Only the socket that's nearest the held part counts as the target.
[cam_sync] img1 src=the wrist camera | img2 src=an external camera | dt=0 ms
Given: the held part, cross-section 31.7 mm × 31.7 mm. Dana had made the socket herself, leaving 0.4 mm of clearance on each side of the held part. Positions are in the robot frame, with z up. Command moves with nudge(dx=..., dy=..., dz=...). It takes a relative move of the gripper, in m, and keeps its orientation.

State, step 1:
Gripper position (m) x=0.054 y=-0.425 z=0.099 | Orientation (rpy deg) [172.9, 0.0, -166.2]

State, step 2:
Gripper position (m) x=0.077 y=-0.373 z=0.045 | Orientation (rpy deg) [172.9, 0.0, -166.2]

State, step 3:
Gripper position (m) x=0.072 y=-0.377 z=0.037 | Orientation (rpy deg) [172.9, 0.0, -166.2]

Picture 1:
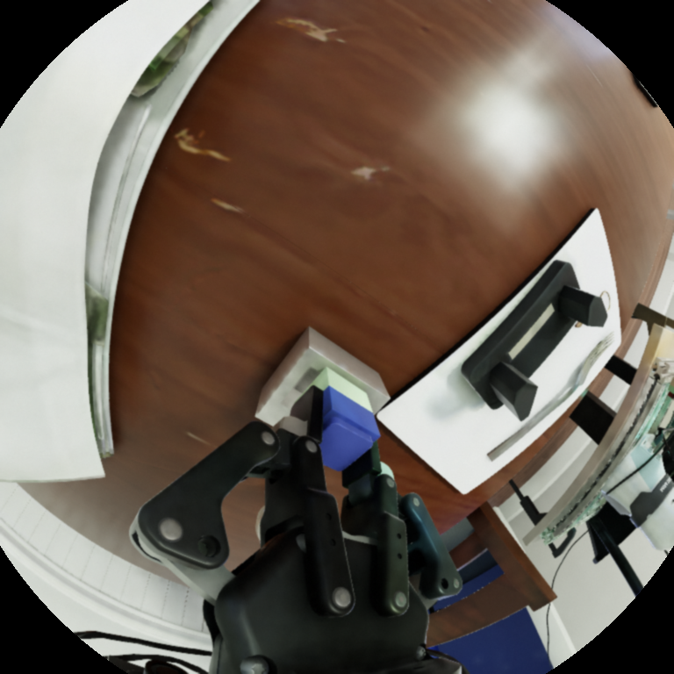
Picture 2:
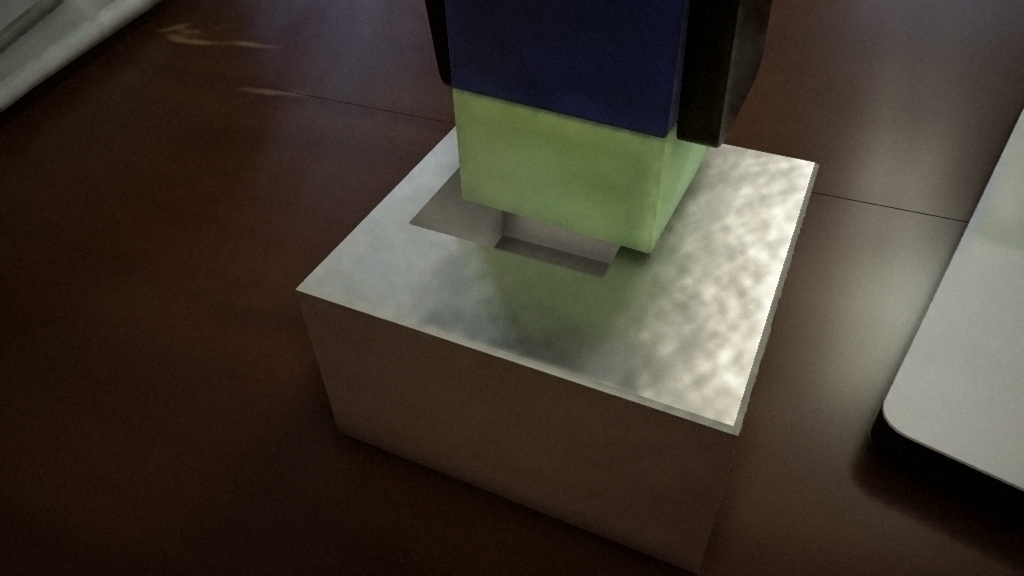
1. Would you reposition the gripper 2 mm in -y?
nudge(dx=0.000, dy=-0.002, dz=0.000)
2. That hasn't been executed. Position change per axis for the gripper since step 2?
x=-0.005 y=-0.004 z=-0.008
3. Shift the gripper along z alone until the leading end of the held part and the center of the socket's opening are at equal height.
nudge(dx=0.000, dy=0.000, dz=-0.002)
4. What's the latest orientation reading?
[172.9, 0.0, -166.2]
